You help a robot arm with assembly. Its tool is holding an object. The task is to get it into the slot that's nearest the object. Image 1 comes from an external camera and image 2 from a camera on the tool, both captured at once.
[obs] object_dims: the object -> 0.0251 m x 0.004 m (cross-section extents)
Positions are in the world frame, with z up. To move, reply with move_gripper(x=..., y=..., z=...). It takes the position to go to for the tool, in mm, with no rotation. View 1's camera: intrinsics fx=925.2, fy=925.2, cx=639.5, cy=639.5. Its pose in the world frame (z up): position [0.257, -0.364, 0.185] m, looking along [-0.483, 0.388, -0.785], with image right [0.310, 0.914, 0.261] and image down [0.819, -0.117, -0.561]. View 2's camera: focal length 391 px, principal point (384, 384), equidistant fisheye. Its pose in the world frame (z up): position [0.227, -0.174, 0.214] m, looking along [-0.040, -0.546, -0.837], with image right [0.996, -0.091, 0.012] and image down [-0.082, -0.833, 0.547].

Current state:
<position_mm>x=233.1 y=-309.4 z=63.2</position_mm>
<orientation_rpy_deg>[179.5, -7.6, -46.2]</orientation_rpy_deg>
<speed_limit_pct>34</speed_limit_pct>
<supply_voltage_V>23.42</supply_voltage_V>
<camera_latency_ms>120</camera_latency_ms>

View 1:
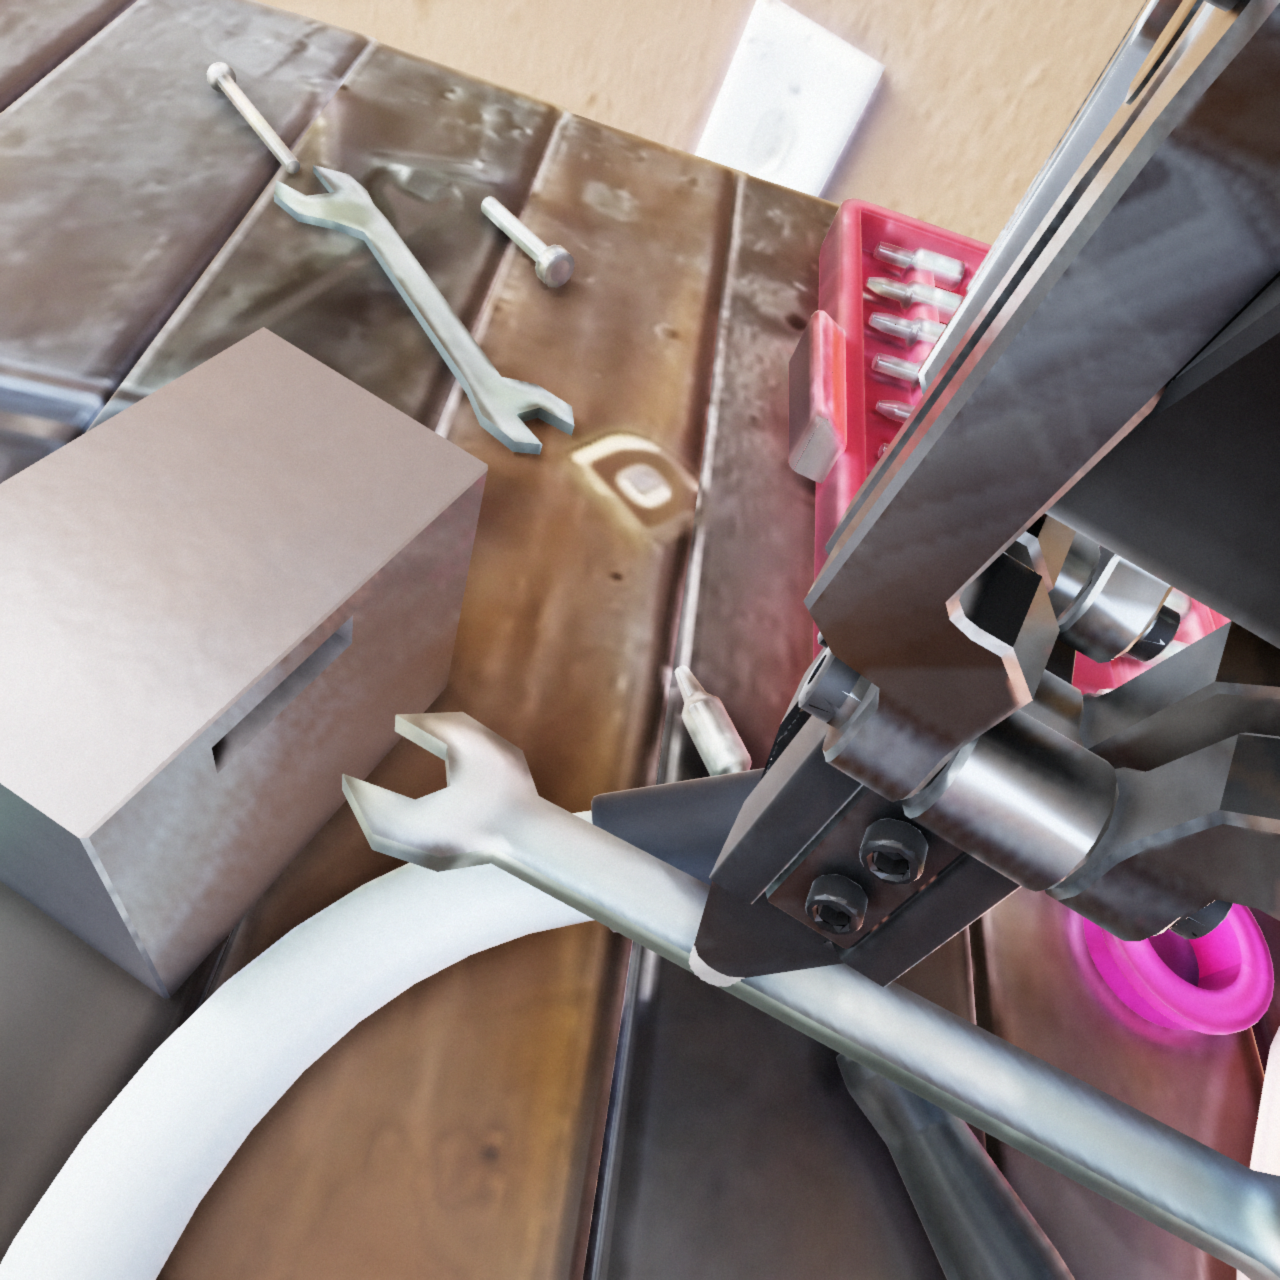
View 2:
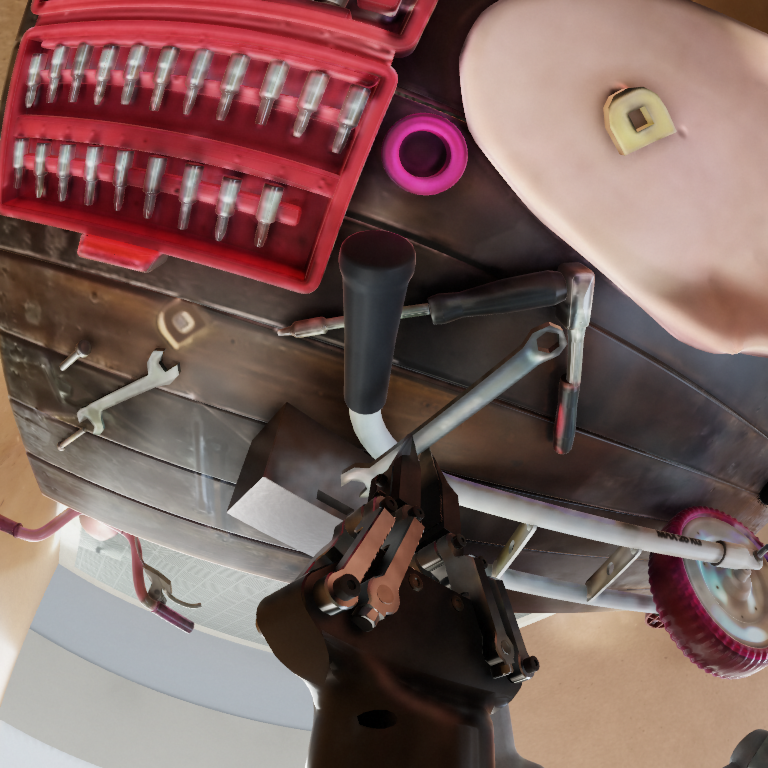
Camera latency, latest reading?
120 ms
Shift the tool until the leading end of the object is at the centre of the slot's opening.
move_gripper(x=222.8, y=-319.5, z=65.8)
